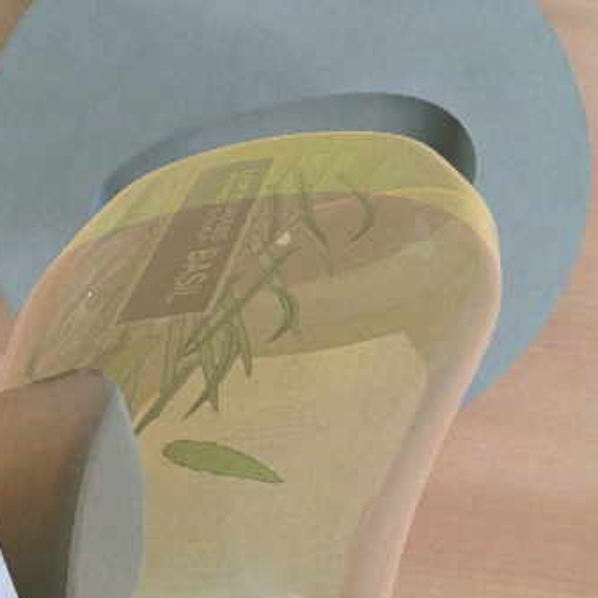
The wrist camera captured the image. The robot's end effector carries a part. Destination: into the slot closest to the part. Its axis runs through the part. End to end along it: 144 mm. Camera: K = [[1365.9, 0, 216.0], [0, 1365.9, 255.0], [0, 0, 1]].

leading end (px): (284,232)
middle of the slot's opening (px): (279,197)
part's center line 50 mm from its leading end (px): (225,373)
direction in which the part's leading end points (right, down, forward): [0.21, -0.42, 0.88]
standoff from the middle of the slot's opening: 29.9 mm
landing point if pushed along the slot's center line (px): (283,176)
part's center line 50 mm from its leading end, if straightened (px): (287,361)
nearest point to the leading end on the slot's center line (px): (280,255)

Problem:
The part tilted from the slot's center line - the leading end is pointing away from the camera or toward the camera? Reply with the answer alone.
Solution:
toward

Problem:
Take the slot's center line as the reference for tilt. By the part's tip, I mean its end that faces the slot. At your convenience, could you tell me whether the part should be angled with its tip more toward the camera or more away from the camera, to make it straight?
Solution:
Away

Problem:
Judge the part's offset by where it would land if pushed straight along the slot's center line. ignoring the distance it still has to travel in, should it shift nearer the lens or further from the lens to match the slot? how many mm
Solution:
further from the lens, 4.5 mm

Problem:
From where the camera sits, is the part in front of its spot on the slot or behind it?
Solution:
in front

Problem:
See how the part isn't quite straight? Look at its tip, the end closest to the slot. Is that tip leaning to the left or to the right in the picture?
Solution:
Right

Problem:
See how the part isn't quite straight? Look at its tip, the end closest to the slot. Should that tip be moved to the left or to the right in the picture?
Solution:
Left

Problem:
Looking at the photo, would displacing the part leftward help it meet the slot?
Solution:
Yes

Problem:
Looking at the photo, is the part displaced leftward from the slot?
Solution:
No
